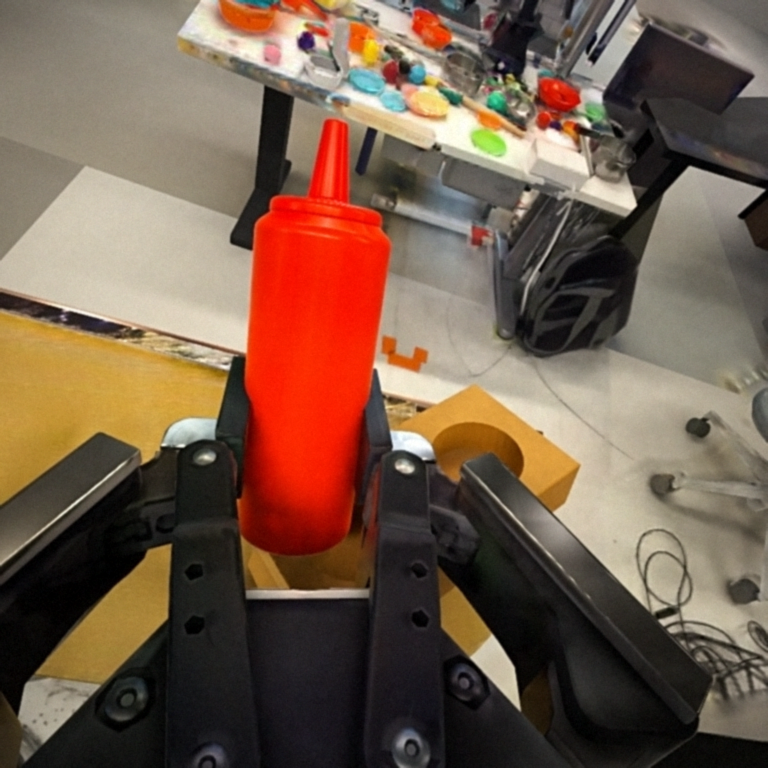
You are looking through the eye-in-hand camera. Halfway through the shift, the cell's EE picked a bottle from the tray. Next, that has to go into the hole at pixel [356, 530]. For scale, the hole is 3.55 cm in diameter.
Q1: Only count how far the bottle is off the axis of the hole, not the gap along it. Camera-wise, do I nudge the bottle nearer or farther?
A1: farther
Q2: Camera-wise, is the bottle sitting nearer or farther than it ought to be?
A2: nearer
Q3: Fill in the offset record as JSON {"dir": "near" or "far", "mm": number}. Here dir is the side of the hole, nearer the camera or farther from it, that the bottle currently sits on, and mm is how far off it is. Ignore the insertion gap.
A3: {"dir": "near", "mm": 3.9}
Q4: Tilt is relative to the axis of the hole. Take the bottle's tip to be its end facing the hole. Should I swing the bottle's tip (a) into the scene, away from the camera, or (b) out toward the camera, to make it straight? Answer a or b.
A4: a
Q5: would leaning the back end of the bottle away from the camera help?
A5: no
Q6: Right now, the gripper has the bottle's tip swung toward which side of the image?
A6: Left
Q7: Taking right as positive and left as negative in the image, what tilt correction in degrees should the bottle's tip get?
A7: 14°
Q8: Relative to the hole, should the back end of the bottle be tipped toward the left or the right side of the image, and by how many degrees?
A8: Toward the left side, 14 degrees
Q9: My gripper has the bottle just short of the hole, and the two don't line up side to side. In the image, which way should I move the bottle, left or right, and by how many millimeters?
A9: Right, 19.2 mm
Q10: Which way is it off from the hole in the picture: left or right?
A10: Left
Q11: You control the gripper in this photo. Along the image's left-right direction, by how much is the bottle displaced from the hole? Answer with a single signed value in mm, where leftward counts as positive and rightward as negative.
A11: +19.2 mm
